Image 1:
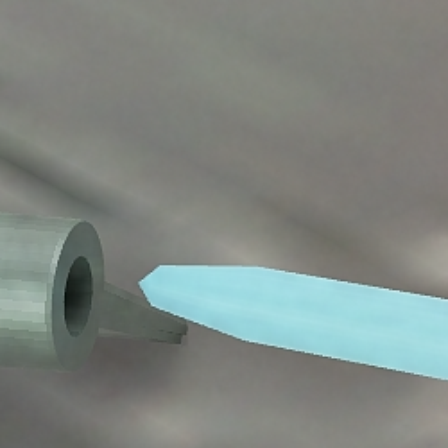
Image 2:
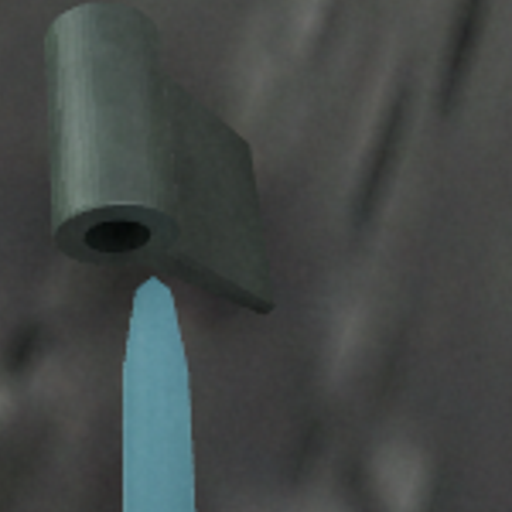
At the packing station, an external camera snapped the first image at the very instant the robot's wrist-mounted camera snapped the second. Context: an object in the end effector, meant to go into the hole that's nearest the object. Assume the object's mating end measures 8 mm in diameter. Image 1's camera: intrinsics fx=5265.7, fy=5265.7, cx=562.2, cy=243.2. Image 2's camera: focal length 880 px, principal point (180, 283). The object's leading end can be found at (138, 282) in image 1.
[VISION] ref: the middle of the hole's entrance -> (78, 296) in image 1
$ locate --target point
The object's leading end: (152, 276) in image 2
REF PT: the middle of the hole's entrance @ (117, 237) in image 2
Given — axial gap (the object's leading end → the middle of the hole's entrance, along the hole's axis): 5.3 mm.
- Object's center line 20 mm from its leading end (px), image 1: (313, 315)
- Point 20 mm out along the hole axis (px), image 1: (255, 312)
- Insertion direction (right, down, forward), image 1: [-0.96, -0.08, 0.26]
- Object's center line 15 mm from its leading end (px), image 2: (155, 389)
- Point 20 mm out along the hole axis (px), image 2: (128, 383)
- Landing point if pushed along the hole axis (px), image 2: (149, 240)
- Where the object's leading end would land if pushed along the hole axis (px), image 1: (92, 278)

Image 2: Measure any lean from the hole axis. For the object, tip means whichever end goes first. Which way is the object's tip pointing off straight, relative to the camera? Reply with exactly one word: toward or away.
toward

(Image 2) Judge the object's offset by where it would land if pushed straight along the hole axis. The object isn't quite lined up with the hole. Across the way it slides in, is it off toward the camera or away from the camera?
away

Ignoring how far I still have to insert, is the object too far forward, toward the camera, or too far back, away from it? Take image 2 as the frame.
It's too far back.

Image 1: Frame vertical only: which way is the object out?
Toward the top
